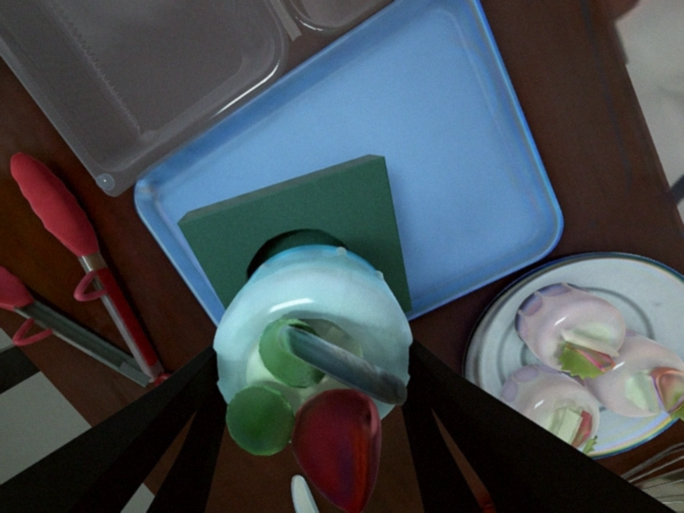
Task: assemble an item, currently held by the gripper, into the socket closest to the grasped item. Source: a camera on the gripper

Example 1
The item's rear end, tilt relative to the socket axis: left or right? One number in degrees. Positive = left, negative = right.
10
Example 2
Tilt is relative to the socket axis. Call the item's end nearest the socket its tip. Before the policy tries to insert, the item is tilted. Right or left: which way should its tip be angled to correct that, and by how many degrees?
Left, 10 degrees
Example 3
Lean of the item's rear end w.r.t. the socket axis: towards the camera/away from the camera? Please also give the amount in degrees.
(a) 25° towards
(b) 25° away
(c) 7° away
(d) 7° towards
d
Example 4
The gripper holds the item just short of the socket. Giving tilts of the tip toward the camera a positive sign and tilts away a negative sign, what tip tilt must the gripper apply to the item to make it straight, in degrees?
+7°
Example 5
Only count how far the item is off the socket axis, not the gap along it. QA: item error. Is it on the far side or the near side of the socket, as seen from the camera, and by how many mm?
Near side, 10.1 mm
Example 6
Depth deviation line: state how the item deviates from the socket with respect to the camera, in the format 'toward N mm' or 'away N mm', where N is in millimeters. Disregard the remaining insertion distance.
toward 10.1 mm
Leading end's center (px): [317, 317]
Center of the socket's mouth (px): [303, 281]
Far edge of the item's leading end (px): [335, 378]
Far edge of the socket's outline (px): [318, 325]
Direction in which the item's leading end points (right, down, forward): [-0.06, -0.31, 0.95]
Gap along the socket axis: 53.8 mm
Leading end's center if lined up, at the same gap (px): [321, 335]
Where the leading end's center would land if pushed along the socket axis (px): [300, 267]
